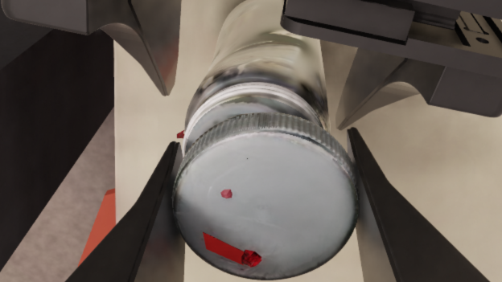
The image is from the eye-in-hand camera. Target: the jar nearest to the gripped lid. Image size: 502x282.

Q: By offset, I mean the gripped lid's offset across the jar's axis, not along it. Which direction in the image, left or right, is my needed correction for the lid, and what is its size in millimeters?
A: Left, 4.9 mm

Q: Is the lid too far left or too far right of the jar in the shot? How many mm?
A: Right, 4.9 mm

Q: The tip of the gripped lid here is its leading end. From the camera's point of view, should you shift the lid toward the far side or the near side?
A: The near side

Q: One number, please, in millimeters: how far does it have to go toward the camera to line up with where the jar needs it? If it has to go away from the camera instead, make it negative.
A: +0.9 mm

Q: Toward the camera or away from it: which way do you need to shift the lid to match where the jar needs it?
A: Toward

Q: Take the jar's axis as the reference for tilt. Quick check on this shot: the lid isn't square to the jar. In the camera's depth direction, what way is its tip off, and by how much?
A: Toward the camera, 1.9°

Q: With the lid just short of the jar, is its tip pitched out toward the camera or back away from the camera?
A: Out toward the camera

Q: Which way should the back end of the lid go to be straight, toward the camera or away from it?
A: Toward the camera, by 1.9°.
